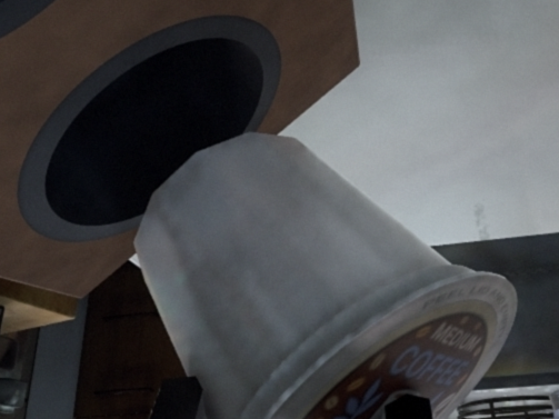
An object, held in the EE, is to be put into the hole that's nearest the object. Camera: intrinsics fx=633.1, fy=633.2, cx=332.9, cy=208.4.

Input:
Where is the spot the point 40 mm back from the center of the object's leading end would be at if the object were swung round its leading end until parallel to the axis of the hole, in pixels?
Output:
[379, 389]
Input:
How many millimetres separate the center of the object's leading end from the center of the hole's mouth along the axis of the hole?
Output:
18.2 mm
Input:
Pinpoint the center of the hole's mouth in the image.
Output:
[164, 139]
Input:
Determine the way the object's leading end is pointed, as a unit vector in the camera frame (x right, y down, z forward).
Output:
[-0.57, -0.60, 0.57]
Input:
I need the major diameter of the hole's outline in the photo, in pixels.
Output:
256 px
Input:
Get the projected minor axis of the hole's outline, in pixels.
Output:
131 px
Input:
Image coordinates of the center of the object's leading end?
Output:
[231, 216]
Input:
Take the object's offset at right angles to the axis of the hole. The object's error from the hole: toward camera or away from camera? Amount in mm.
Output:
Away from camera, 4.4 mm.
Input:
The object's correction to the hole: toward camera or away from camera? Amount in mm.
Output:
Toward camera, 4.4 mm.
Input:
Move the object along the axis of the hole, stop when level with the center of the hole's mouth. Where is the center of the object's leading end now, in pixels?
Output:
[172, 147]
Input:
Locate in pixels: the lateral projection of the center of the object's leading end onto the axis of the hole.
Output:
[225, 210]
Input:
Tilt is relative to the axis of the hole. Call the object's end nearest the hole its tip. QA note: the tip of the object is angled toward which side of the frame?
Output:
Right
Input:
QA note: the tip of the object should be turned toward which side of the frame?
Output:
Left
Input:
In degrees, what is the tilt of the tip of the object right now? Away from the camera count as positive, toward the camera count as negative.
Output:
+20°
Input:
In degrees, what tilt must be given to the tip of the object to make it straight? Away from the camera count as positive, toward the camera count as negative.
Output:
-20°
